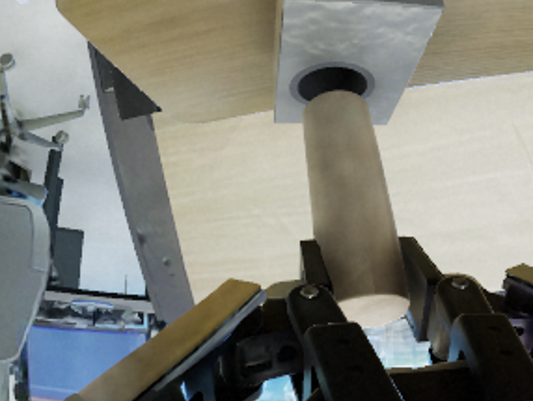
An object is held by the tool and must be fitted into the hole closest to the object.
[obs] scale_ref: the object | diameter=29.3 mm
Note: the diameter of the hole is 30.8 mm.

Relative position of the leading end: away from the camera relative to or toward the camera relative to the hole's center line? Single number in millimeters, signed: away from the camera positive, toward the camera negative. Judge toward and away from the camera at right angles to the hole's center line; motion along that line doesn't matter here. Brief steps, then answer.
Leading end at [335, 115], hole at [332, 87]
Gap along the axis ≈ 12.7 mm
Pushed straight in, it lands at [333, 90]
Its miss has a component of 3.1 px away from the camera
Scale that way ≈ 1.23 px/mm
Offset = 3.1 / 1.23 = 2.5 mm
Answer: 2.5

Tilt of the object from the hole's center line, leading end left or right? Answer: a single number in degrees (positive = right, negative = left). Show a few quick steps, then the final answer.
Leading end at [335, 115]
50 mm back along its center line: [351, 211]
If it were straight, that would be at [343, 227]
The difference has a component of 8.6 px right
At about 2.66 px/mm, that's 8.6 / 2.66 = 3.2 mm
Its back end leans asin(3.2 / 50) = 4° that way, so its leading end points left
Answer: -4

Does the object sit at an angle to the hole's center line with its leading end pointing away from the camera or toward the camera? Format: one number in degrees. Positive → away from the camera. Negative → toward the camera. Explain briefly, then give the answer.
If it were straight, the object would be seen about 60° from end-on
It's seen about 45° from end-on
Its back end leans 60 - 45 = 15° toward the camera, so its leading end points away from the camera
Answer: 15

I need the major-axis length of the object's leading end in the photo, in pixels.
68 px

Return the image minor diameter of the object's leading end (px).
48 px

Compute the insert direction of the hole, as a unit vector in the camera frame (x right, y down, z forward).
[-0.02, -0.93, 0.37]

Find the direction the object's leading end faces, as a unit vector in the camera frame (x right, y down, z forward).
[-0.05, -0.79, 0.61]

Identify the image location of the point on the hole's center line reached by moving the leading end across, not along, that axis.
[334, 112]
